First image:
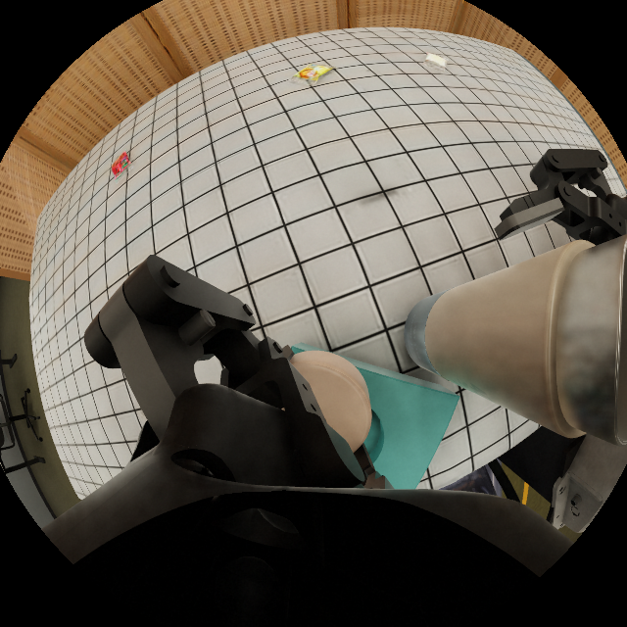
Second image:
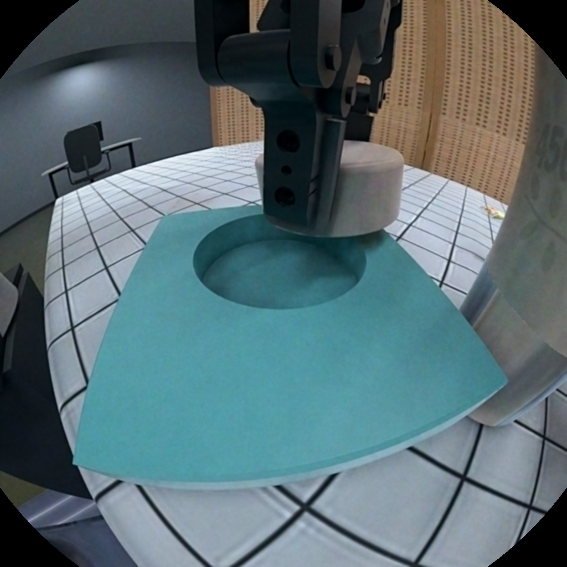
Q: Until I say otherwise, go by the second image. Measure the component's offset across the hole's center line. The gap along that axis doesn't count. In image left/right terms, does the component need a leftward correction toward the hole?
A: Yes

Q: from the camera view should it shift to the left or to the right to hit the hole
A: to the left

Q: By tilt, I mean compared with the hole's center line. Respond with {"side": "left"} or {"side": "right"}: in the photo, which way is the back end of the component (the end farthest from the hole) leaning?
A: {"side": "left"}

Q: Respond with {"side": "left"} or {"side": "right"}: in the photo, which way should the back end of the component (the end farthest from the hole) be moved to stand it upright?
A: {"side": "right"}

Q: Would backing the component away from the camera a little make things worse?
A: Yes

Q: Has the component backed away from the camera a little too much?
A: Yes

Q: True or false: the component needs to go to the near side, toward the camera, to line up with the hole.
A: True

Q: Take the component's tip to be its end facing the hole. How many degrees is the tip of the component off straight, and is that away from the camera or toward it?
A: 2.2°, away from the camera
